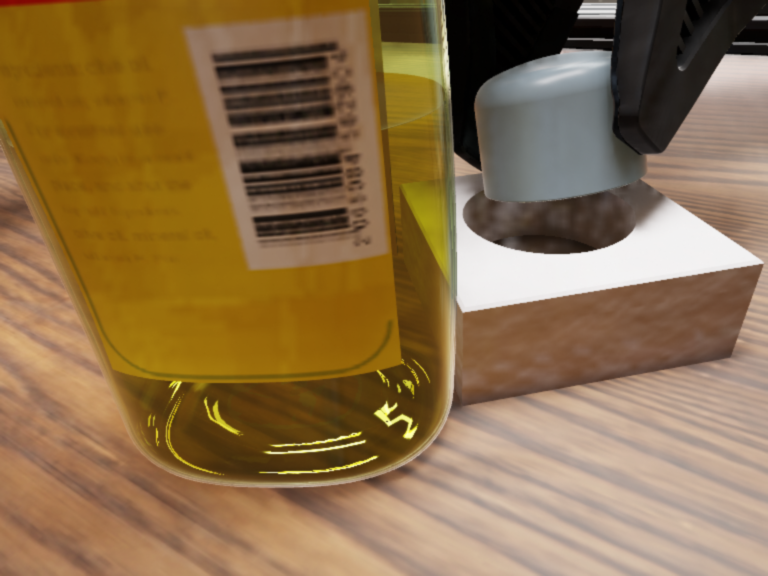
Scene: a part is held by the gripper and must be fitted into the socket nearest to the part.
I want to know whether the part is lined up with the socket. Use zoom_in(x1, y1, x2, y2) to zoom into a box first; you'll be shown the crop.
zoom_in(350, 0, 730, 380)
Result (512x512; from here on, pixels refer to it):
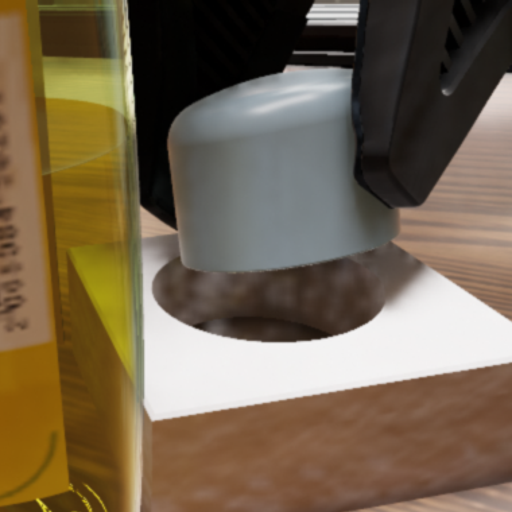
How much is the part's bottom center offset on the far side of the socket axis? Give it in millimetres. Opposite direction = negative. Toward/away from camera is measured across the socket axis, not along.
3.5
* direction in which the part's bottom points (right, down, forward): [0.20, 0.92, 0.32]
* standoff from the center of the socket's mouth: 5.9 mm
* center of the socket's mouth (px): [264, 286]
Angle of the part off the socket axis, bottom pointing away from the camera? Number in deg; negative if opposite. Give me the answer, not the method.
-11
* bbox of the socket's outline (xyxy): [151, 241, 385, 342]
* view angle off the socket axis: 64°
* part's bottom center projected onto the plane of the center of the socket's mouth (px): [282, 277]
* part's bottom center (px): [286, 245]
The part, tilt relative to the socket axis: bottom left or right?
right
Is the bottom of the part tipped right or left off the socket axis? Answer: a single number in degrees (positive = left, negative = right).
-11
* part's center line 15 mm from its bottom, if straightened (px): [296, 153]
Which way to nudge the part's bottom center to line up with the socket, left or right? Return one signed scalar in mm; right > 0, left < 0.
-2.7
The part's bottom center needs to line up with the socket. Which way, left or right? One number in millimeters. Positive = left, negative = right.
2.7
